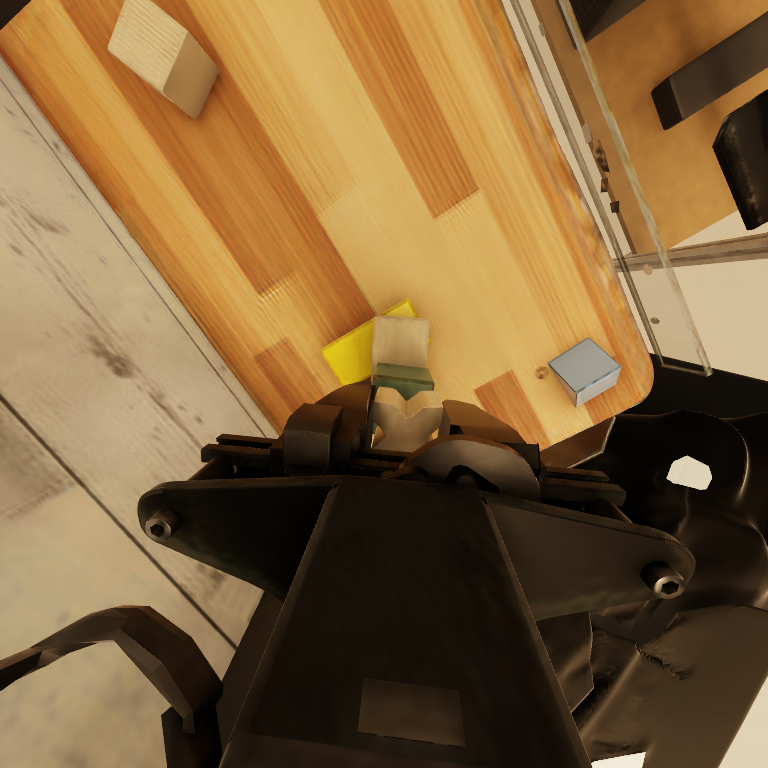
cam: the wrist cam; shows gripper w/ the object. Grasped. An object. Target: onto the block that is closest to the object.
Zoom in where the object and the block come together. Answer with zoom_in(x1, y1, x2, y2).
zoom_in(330, 320, 470, 460)
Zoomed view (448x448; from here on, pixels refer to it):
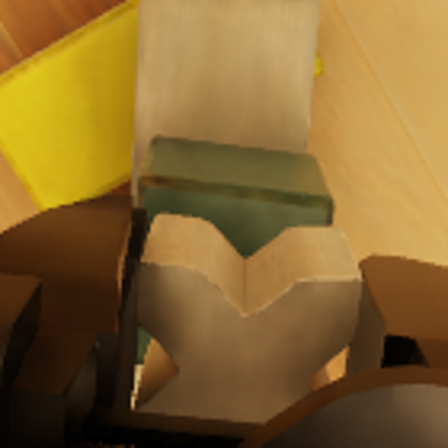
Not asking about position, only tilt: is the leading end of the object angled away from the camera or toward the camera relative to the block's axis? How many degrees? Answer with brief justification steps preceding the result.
Leading end at (240, 309)
20 mm back along its center line: (240, 363)
If it were straight, that would be at (241, 374)
The difference has a component of 10.7 px toward the camera
At about 8.14 px/mm, that's 10.7 / 8.14 = 1.3 mm
Its rear end leans asin(1.3 / 20) = 4° that way, so its leading end points away from the camera
=> Away, 4°
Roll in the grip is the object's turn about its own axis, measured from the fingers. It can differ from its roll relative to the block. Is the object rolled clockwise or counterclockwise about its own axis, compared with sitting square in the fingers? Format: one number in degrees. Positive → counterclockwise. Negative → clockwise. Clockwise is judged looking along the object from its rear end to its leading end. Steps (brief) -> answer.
Across its leading end, its midline runs from (147, 300) to (333, 318)
Square in the fingers, that would run from (147, 300) to (333, 318)
So it's rolled about 0°
=> 0
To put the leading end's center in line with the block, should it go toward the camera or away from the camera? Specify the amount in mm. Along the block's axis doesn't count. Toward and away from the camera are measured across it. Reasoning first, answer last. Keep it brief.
Leading end at (240, 309), block at (223, 285)
Gap along the axis ≈ 15.3 mm
Pushed straight on, it lands at (239, 270)
Its miss has a component of 14.3 px toward the camera
Scale that way ≈ 6.45 px/mm
Offset = 14.3 / 6.45 = 2.2 mm
=> Away, 2.2 mm
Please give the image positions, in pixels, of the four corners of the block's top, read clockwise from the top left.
(137, 174), (338, 200), (306, 390), (115, 365)
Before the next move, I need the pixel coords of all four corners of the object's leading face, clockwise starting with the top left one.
(154, 209), (344, 226), (322, 406), (140, 388)
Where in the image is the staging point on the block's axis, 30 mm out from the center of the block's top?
(222, 372)
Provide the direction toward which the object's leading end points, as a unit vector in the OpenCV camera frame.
[0.06, -0.21, 0.98]
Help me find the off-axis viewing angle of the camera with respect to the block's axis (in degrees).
20°
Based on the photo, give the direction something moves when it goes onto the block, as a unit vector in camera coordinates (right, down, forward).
[0.05, -0.27, 0.96]
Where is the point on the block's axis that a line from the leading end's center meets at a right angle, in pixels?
(223, 325)
